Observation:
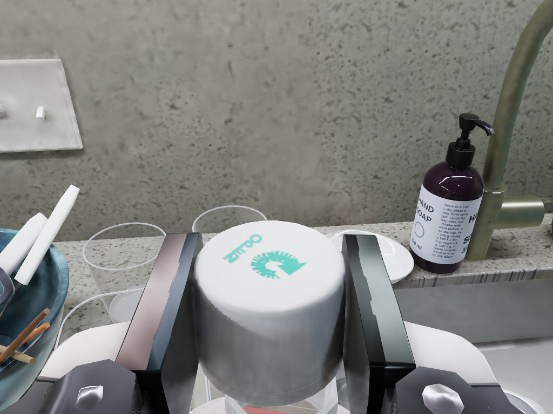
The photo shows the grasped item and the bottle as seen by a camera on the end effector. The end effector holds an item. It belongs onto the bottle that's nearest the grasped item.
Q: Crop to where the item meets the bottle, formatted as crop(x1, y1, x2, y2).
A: crop(160, 204, 370, 414)
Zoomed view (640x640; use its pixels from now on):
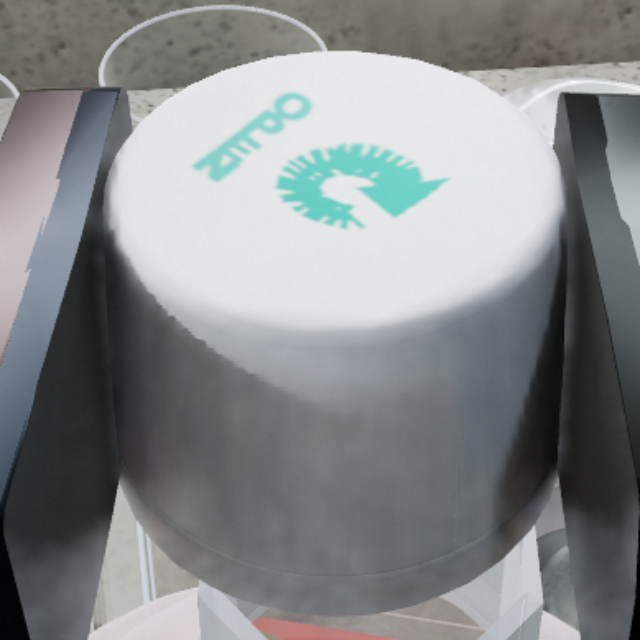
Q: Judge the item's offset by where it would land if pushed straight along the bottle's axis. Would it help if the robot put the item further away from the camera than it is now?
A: No
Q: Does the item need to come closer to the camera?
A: Yes.
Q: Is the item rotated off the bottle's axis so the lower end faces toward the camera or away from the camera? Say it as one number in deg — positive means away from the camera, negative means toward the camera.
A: 0
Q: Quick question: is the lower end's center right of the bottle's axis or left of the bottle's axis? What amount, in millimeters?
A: left, 2.5 mm
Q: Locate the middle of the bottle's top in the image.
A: [371, 538]
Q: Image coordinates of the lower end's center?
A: [338, 419]
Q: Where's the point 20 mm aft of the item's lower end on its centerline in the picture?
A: [335, 207]
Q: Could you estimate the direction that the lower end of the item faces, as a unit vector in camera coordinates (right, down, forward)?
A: [0.00, 0.86, 0.52]
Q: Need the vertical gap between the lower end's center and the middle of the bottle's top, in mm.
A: 10.9 mm
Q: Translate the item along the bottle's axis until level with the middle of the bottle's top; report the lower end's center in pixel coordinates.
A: [338, 516]
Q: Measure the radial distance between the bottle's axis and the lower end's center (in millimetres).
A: 3.2 mm
